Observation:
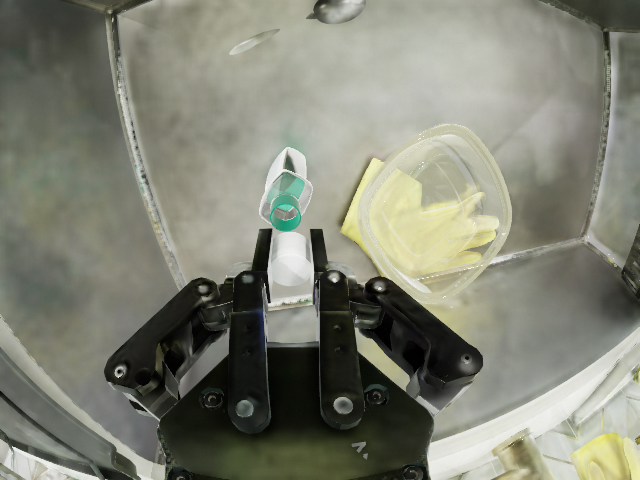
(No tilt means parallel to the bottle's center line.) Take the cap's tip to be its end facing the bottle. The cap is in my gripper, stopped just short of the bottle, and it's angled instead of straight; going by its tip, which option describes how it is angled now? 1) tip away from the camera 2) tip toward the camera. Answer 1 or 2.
2

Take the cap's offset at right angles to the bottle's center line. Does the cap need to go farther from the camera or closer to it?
Closer to the camera, by 5 mm.

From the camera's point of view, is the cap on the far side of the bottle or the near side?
The far side

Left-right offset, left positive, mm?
-2 mm

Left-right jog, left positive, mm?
2 mm
